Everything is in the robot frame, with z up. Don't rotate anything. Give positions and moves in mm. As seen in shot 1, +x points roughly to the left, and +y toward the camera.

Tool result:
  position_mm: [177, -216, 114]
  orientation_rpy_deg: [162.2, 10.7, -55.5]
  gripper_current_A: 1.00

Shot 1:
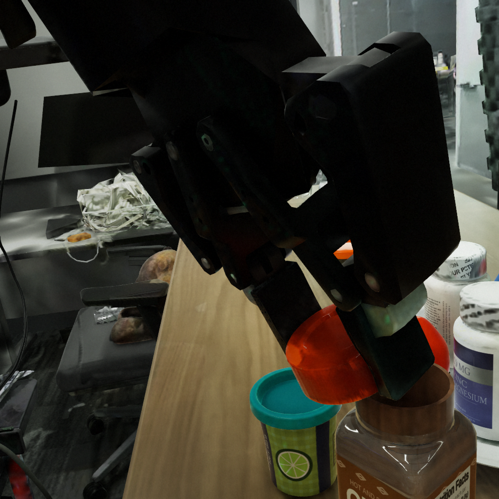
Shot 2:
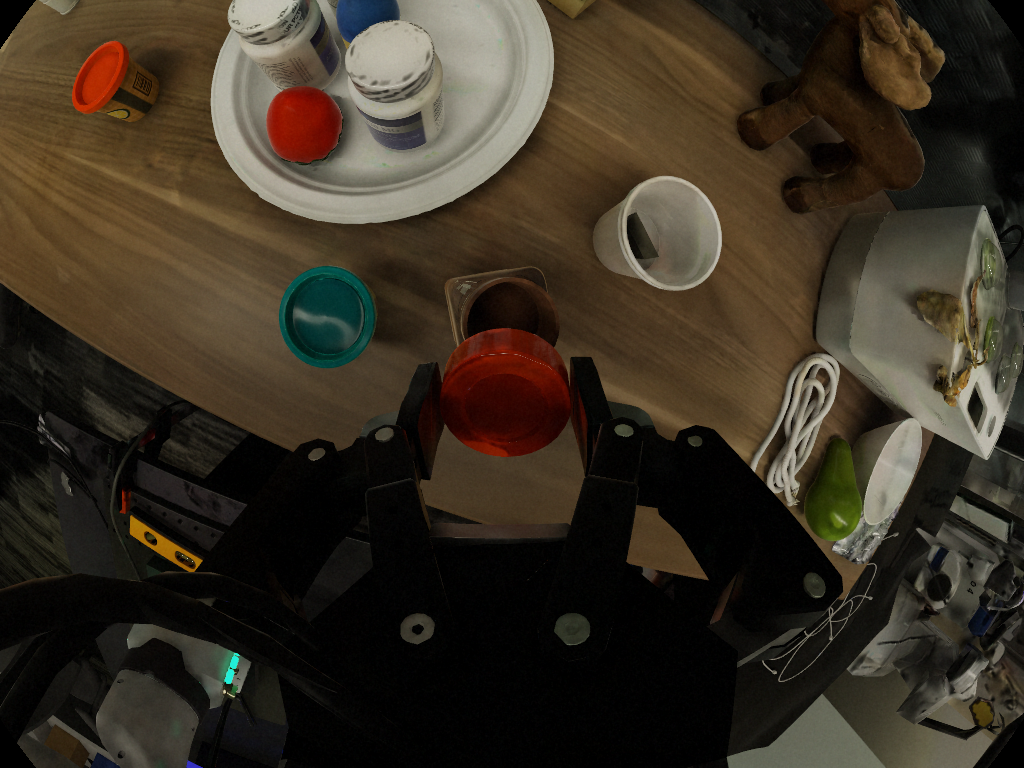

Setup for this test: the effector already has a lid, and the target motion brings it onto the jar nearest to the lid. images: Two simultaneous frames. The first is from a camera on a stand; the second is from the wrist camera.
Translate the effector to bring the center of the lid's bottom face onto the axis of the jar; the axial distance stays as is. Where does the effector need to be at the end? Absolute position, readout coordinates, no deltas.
[158, -222, 114]
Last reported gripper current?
1.00 A
